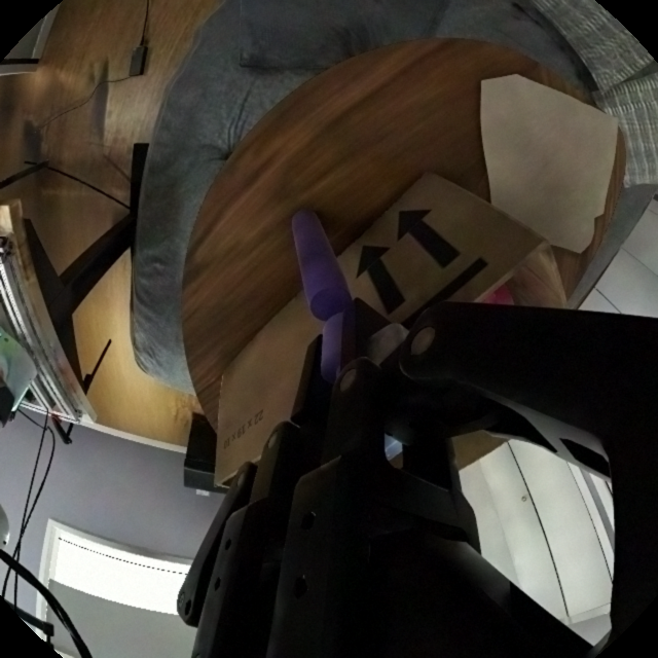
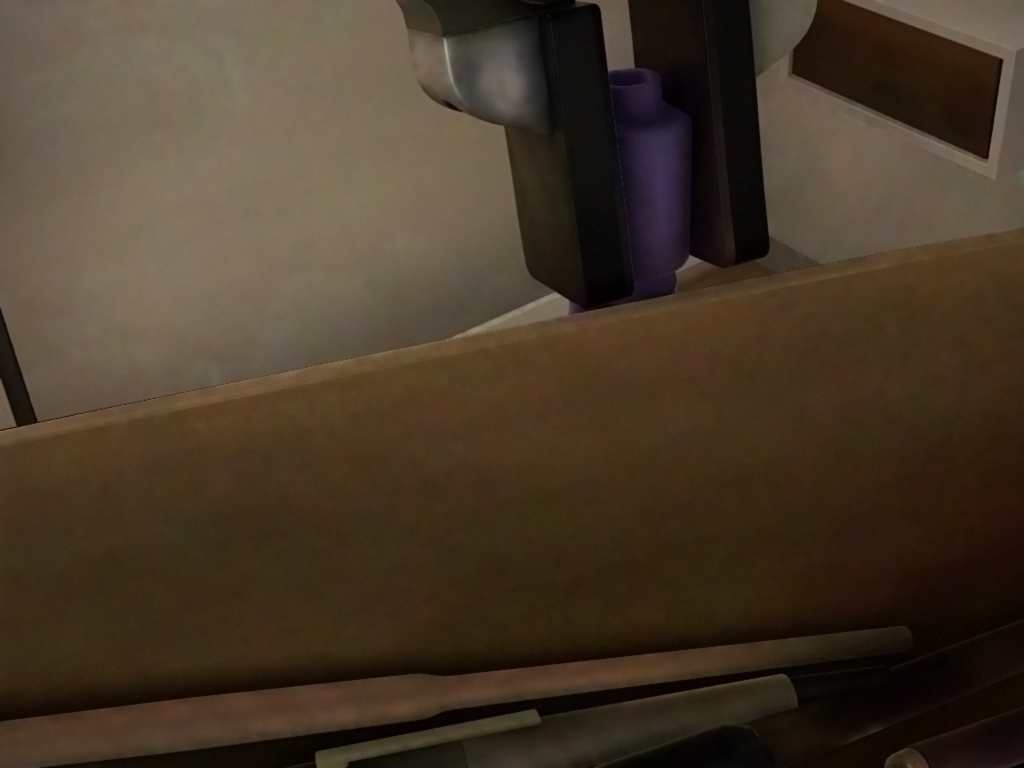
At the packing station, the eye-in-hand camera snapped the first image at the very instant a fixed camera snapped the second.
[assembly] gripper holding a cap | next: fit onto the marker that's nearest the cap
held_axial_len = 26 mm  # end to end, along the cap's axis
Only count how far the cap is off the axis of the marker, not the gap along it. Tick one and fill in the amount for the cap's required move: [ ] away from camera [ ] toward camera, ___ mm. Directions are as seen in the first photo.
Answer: Toward camera, 7 mm

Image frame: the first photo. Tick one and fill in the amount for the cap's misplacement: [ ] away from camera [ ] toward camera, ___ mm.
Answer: Away from camera, 7 mm

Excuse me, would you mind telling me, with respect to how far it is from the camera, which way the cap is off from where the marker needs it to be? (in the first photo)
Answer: Too far from the camera

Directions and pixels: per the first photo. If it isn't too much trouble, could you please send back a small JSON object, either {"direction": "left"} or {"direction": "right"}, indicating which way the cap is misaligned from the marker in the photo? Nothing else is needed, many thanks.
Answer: {"direction": "right"}

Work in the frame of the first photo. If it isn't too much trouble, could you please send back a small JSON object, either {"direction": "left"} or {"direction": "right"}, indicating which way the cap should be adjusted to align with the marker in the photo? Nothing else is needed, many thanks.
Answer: {"direction": "left"}

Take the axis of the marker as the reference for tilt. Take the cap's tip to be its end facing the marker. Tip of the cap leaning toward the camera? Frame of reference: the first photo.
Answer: No

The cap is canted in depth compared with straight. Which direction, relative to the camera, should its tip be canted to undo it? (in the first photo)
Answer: Toward the camera

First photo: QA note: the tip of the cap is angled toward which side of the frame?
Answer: Right

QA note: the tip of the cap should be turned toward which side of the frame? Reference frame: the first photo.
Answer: Left
